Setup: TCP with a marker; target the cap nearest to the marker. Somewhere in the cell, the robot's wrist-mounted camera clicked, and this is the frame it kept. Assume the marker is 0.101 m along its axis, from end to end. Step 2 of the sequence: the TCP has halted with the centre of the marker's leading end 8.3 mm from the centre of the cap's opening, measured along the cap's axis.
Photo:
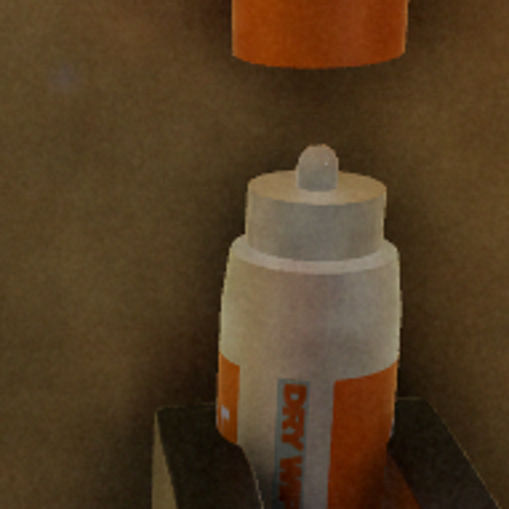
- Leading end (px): (319,144)
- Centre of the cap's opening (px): (318,50)
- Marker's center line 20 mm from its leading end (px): (307,348)
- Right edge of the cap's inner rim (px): (397,49)
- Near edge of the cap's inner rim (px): (318,66)
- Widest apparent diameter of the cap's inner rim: 154 px
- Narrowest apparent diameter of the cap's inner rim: 30 px
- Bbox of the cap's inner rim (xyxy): [242, 36, 396, 66]
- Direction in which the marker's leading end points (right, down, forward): [-0.01, -0.92, -0.40]
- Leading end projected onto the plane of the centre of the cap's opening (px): (321,54)
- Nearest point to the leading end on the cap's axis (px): (316,140)

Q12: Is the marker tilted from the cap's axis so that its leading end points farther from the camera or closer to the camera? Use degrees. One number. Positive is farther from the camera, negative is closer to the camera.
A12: 1

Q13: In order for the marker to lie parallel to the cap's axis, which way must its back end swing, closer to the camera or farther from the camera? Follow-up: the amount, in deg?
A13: 1° farther

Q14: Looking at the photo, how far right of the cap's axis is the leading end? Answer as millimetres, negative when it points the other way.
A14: 0.3

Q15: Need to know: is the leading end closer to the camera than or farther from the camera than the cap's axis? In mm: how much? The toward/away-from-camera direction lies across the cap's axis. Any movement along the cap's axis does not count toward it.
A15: 1.6 mm closer
